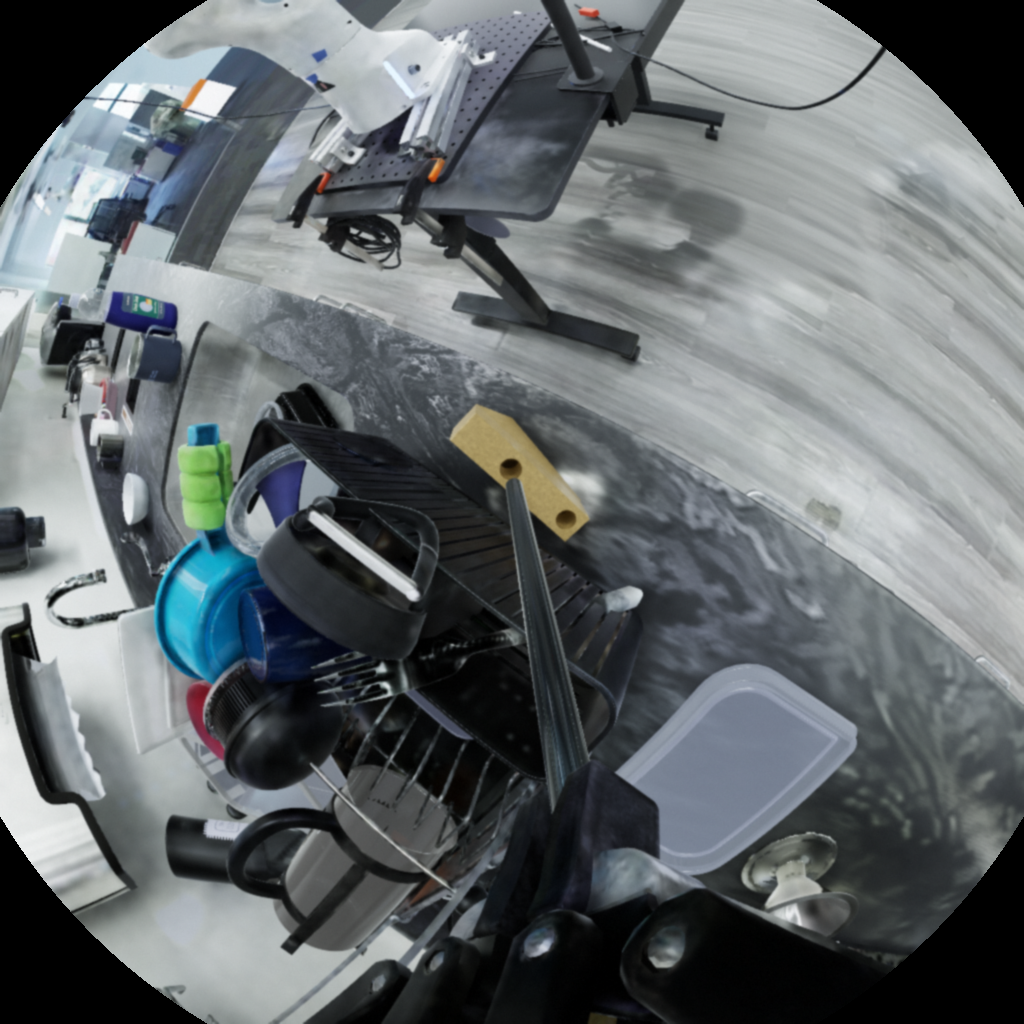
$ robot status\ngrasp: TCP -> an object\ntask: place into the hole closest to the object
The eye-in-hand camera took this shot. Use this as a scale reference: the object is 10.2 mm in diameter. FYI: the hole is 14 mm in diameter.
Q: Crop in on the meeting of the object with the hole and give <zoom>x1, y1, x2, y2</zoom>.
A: <zoom>450, 420, 550, 520</zoom>
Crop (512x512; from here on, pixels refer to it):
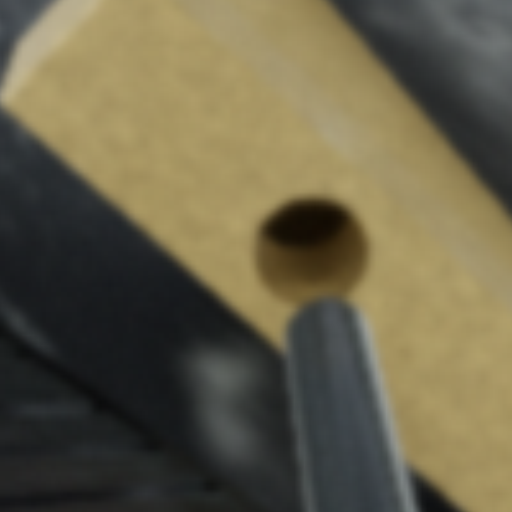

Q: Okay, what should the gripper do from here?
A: Shift the object 6.9 mm toward the camera. Then push it straight in.
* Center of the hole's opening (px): [311, 253]
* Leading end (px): [327, 338]
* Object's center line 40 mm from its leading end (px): [354, 478]
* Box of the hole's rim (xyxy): [253, 197, 369, 307]
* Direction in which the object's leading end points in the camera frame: [-0.06, -0.40, 0.91]
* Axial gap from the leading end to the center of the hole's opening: 11.3 mm
